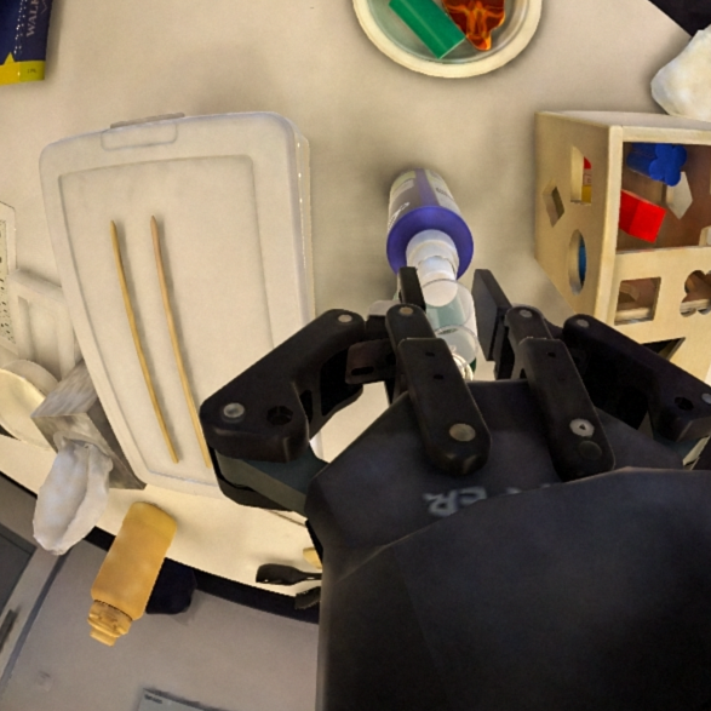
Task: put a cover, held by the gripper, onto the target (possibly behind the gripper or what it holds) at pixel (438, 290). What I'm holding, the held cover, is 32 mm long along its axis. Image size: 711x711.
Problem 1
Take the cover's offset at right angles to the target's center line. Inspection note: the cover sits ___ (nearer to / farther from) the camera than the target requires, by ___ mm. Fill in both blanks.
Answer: Nearer to, 2.9 mm

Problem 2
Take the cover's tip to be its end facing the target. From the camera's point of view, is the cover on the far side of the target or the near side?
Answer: The near side

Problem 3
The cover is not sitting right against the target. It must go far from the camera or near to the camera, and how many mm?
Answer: Far from the camera, by 2.9 mm.
